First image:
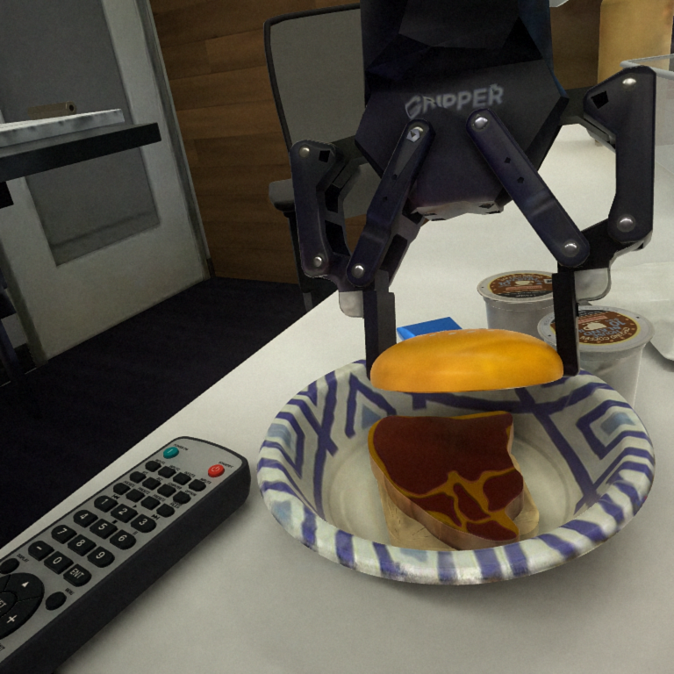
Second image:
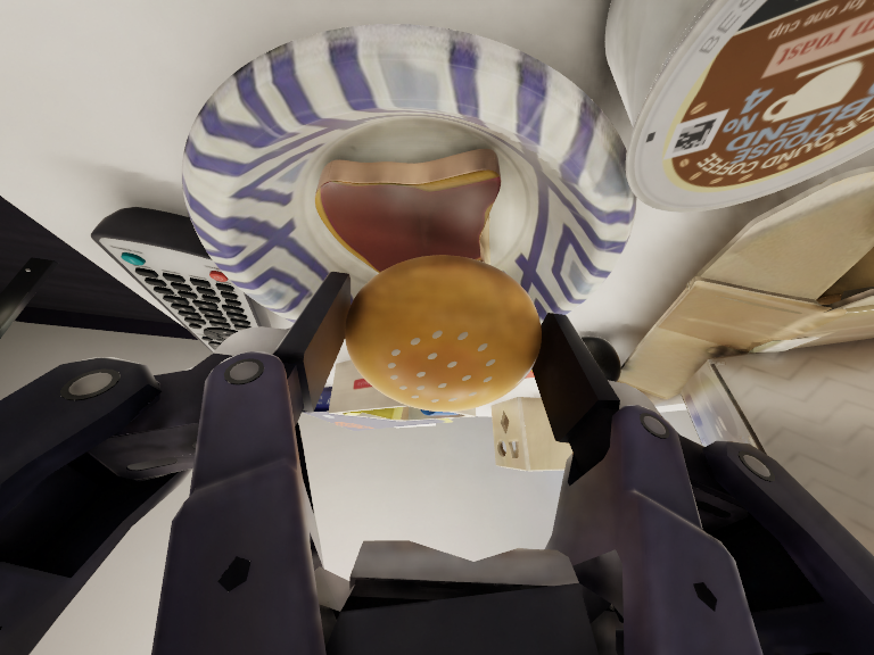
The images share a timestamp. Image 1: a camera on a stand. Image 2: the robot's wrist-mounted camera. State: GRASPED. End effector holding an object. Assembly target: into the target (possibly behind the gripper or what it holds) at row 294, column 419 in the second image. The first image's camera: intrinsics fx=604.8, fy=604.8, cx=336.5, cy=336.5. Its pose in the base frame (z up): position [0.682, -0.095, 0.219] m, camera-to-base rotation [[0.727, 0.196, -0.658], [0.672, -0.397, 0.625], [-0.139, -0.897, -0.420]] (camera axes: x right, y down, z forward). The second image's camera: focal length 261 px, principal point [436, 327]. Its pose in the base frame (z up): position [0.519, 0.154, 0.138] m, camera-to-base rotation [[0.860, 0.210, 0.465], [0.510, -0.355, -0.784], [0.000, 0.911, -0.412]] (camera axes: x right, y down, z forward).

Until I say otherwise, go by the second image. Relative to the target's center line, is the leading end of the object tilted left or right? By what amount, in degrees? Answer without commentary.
right, 2°
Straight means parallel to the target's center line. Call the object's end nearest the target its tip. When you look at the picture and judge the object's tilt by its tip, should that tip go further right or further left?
The tip should go further left.
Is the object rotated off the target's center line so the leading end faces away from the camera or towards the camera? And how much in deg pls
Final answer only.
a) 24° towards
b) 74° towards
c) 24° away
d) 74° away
c
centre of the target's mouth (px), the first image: [442, 425]
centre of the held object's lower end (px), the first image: [464, 381]
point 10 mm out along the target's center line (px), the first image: [441, 403]
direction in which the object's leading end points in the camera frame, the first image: [0.07, 1.00, 0.03]
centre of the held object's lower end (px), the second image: [442, 339]
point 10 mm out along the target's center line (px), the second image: [419, 315]
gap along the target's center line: 20.0 mm
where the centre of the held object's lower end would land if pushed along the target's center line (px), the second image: [442, 294]
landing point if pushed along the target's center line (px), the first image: [466, 425]
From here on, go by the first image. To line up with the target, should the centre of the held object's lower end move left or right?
left
